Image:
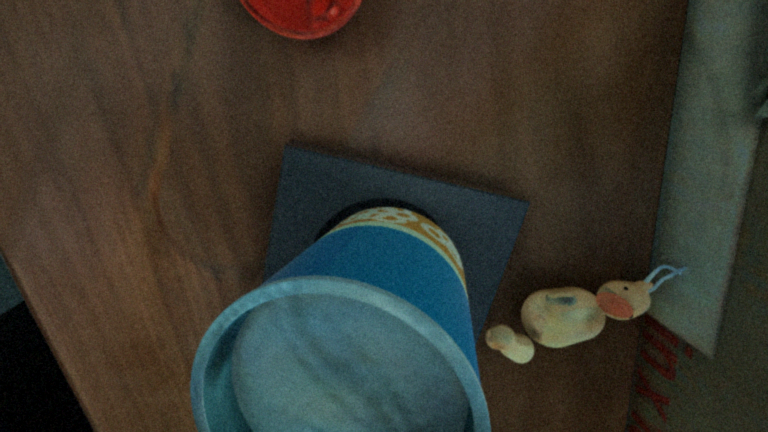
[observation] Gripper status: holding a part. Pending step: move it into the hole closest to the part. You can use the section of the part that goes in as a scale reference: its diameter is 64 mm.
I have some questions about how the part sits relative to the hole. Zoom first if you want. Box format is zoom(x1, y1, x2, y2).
zoom(290, 92, 630, 432)
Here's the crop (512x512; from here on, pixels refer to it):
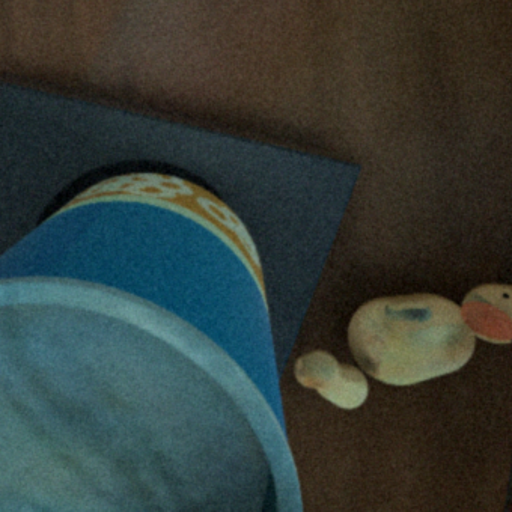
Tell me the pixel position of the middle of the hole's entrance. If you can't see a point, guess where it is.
(136, 263)
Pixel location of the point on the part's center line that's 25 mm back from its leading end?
(131, 323)
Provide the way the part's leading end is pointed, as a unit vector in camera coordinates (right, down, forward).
[0.17, -0.21, 0.96]
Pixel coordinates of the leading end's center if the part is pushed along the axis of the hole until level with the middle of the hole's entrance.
(144, 267)
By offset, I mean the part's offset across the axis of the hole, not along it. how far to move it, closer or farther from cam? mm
closer, 2 mm
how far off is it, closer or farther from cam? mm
farther, 2 mm
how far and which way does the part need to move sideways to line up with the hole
2 mm left
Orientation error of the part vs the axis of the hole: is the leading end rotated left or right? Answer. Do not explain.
right
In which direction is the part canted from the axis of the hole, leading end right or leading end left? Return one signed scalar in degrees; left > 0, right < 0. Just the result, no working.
-14.2
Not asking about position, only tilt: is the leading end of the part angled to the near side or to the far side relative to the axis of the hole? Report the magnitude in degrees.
8.8° to the far side
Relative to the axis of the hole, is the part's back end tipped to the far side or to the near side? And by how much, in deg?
8.8° to the near side
